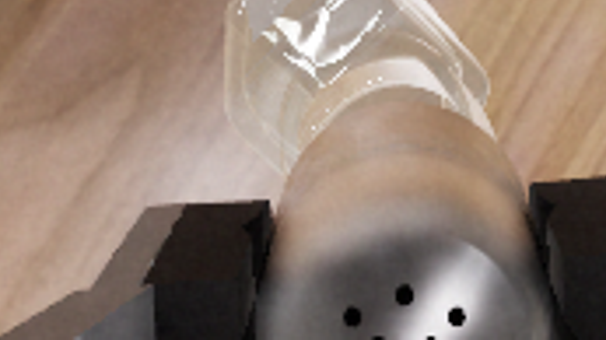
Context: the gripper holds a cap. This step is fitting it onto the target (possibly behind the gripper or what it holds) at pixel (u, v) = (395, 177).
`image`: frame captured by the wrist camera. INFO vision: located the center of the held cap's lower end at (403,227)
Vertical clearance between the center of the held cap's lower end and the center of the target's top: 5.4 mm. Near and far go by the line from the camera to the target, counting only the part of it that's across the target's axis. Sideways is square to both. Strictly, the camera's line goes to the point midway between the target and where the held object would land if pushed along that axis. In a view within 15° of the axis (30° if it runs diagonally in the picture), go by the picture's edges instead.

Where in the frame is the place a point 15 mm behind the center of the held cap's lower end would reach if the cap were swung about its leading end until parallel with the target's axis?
(434,310)
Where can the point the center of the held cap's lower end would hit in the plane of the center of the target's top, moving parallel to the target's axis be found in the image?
(394,203)
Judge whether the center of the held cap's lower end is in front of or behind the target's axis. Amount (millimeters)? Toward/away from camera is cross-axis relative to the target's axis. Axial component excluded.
Behind, 3.3 mm
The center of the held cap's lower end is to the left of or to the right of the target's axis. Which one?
Left
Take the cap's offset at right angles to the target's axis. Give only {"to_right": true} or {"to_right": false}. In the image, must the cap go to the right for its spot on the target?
{"to_right": true}
